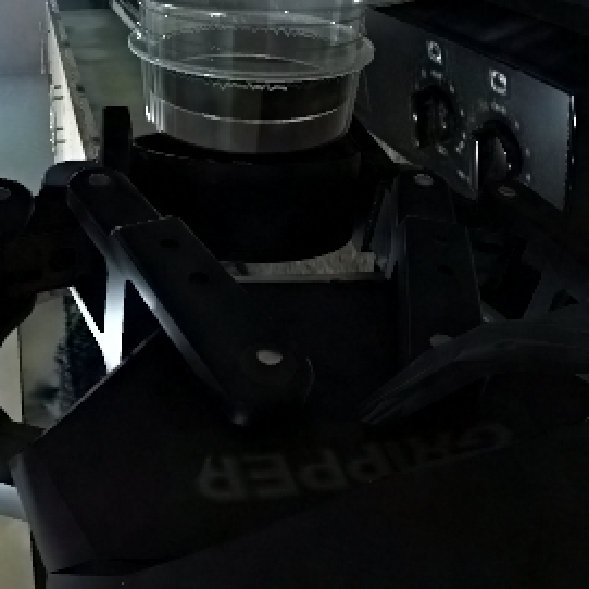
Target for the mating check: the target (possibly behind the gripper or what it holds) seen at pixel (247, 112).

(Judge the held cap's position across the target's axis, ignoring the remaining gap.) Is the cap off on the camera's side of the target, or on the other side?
the camera's side
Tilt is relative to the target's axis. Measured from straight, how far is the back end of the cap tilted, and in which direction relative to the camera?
15°, toward the camera
